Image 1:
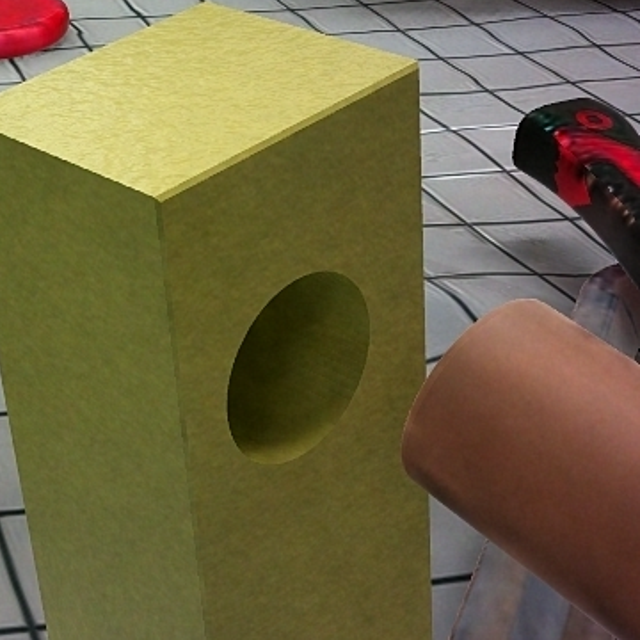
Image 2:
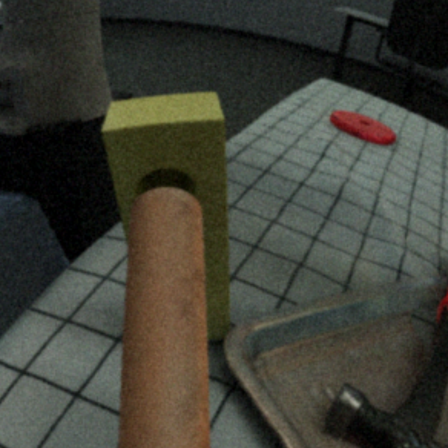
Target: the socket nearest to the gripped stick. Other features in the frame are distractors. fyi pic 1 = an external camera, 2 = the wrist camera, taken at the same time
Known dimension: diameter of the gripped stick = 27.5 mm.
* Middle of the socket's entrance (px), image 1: (300, 369)
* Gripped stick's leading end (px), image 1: (471, 387)
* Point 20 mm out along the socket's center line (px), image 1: (412, 422)
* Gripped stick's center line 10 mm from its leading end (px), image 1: (534, 432)
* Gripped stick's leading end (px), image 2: (166, 210)
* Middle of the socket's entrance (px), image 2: (166, 195)
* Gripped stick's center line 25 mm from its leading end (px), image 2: (165, 256)
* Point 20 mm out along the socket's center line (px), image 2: (166, 217)
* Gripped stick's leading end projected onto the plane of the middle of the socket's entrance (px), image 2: (166, 178)
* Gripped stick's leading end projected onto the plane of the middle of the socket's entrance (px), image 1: (302, 312)
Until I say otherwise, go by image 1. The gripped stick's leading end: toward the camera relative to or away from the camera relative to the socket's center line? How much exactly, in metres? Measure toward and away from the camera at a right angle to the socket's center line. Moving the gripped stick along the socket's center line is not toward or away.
Toward, 0.0053 m
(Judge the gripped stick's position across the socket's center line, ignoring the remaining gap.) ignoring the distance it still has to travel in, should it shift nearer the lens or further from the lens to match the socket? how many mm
further from the lens, 5.3 mm
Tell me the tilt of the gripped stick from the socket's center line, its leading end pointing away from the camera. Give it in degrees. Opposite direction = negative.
-7.5
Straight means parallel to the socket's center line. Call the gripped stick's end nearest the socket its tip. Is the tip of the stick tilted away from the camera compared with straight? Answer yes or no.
no
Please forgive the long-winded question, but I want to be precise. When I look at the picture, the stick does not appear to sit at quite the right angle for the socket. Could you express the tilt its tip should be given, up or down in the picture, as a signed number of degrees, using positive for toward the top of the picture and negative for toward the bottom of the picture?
-10.5°
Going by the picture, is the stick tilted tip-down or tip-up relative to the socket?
tip-up
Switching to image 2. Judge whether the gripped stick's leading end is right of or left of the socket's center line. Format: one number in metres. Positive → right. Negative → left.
0.0000
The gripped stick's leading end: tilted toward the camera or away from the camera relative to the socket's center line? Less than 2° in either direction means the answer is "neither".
Toward
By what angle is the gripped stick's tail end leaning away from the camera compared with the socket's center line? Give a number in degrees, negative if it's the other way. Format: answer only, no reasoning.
12.8
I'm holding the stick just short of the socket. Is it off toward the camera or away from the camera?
It's off toward the camera.
